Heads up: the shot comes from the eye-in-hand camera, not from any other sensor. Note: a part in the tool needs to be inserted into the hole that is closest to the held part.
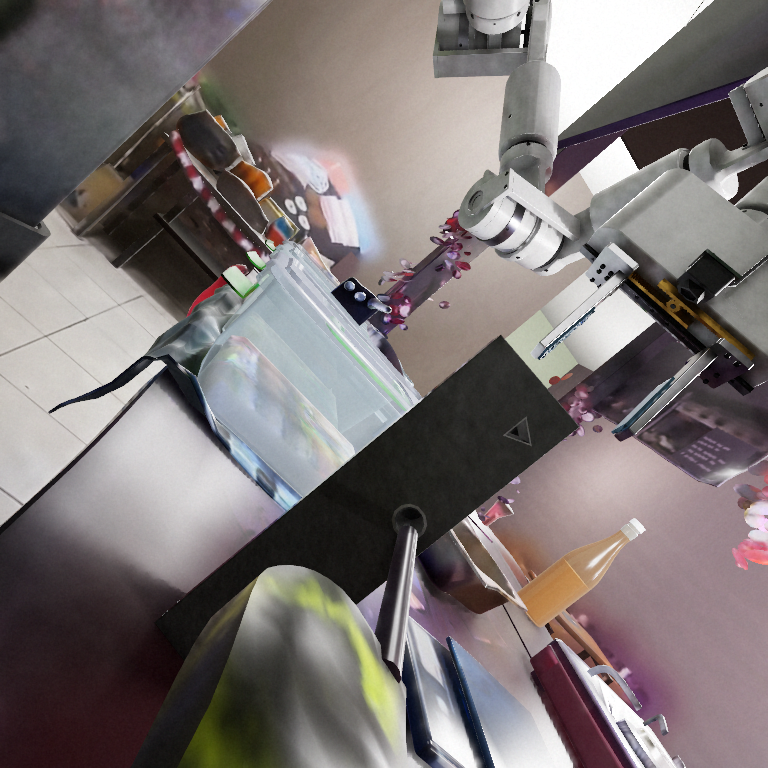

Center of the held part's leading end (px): [407, 534]
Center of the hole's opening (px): [409, 522]
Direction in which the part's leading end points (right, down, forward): [0.09, -0.06, 0.99]
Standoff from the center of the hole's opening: 1.1 mm
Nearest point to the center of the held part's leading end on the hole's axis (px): [409, 522]
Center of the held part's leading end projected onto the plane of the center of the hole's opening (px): [407, 533]

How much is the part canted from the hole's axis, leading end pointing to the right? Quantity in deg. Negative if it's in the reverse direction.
-1

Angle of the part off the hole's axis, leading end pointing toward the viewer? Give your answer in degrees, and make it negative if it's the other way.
3

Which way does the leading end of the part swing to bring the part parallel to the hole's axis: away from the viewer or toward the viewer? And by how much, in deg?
3° away

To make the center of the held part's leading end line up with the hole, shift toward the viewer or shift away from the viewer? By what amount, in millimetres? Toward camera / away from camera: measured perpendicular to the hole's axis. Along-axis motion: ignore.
4.9 mm toward
